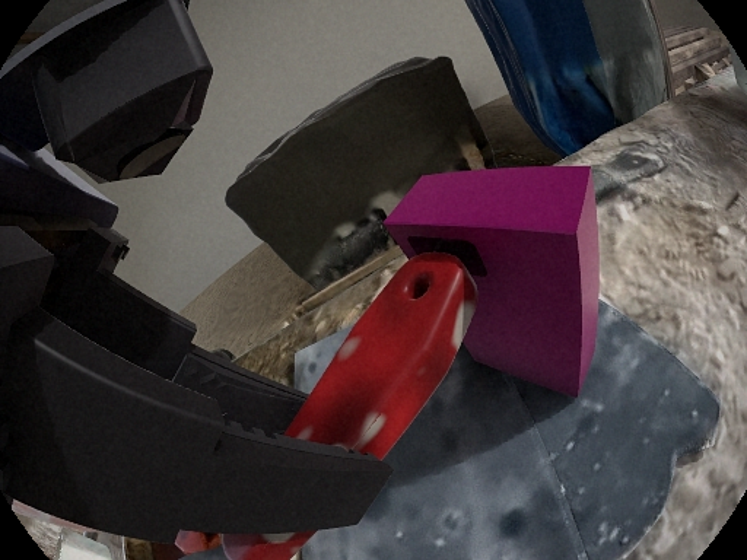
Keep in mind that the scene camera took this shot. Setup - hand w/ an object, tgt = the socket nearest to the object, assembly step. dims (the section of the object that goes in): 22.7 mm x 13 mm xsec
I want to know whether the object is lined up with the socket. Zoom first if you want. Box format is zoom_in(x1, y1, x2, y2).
zoom_in(210, 180, 540, 510)
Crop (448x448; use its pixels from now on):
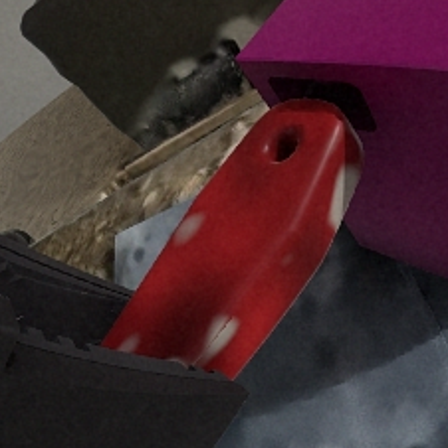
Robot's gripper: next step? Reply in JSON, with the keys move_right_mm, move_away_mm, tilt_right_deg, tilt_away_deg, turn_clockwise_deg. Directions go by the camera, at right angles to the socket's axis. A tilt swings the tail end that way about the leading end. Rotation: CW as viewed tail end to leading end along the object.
{"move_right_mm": -2.3, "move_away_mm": 1.3, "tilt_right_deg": -1, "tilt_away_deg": -3, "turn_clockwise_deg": 3}
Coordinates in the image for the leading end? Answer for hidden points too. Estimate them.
[326, 115]
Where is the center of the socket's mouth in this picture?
[320, 103]
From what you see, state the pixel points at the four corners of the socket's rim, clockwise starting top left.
[263, 76], [357, 83], [379, 133], [291, 118]
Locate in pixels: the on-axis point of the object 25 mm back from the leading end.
[259, 222]
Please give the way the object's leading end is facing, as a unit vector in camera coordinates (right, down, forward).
[0.56, -0.78, 0.27]
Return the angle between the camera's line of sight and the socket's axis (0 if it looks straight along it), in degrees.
60
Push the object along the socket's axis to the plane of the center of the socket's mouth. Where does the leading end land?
[331, 106]
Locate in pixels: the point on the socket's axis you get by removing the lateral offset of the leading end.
[314, 111]
